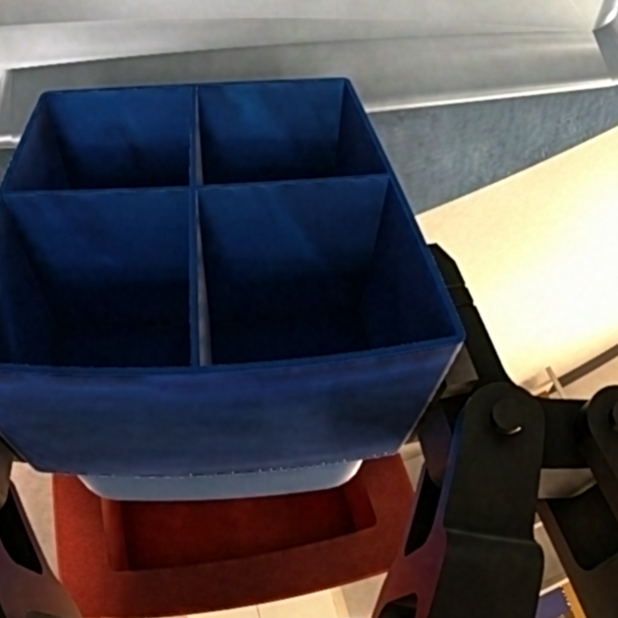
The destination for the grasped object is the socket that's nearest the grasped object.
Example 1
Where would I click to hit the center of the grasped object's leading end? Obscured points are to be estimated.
(214, 378)
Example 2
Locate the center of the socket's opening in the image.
(220, 439)
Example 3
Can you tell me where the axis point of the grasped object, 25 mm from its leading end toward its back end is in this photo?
(206, 318)
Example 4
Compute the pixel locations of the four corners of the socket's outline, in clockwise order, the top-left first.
(91, 349), (310, 318), (378, 525), (109, 571)
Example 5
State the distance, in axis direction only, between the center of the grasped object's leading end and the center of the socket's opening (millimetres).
21.6
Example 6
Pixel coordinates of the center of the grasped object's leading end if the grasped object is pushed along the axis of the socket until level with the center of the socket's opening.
(218, 410)
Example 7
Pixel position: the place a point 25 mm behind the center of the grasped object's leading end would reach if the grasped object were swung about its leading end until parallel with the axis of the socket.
(208, 325)
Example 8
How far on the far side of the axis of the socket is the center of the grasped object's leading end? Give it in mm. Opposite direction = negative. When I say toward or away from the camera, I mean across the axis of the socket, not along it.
8.6
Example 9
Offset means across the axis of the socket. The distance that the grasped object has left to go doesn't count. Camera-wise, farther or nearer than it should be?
Farther
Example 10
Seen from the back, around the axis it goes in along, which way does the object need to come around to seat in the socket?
Counterclockwise
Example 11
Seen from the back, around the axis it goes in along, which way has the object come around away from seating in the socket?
Clockwise
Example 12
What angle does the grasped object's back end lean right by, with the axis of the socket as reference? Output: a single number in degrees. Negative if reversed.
0
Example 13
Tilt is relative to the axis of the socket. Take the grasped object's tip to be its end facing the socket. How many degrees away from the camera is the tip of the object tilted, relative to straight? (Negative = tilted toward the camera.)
-4°
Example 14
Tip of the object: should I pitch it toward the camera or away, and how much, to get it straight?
Away, 4°
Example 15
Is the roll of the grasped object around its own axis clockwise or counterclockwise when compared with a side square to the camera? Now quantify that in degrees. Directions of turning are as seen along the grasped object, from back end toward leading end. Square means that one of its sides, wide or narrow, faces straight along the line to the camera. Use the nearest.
4° clockwise
